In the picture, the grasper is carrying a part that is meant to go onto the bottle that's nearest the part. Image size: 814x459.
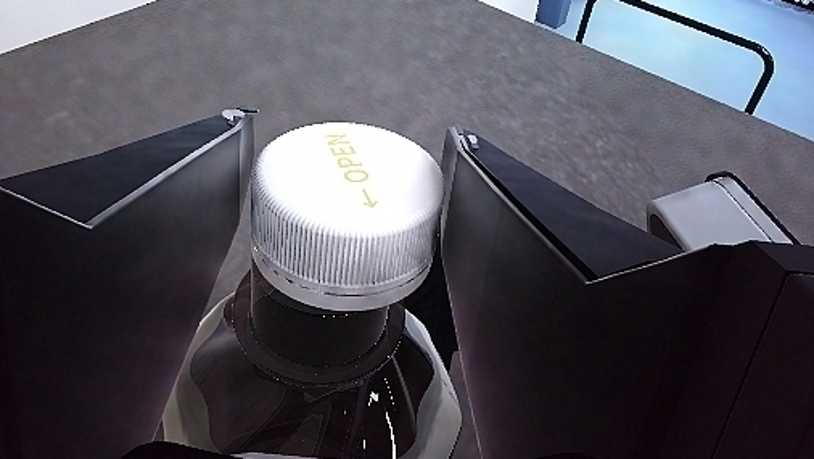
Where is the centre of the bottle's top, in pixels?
(324, 256)

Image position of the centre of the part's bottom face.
(342, 244)

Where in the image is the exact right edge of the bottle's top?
(397, 264)

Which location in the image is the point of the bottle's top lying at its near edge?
(317, 316)

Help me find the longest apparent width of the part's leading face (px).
182

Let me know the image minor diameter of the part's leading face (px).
121

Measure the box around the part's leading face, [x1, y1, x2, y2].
[251, 190, 432, 312]

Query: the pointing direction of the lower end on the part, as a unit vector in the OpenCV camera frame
[-0.08, 0.86, 0.50]

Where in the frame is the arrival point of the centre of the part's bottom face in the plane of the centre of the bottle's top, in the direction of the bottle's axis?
(340, 259)

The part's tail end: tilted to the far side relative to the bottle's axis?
Yes

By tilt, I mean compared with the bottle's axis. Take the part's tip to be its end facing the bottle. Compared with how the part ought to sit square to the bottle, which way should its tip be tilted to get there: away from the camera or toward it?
Away from the camera

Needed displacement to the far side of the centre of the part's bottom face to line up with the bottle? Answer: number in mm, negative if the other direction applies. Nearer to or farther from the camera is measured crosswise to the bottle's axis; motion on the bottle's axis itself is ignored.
0.2
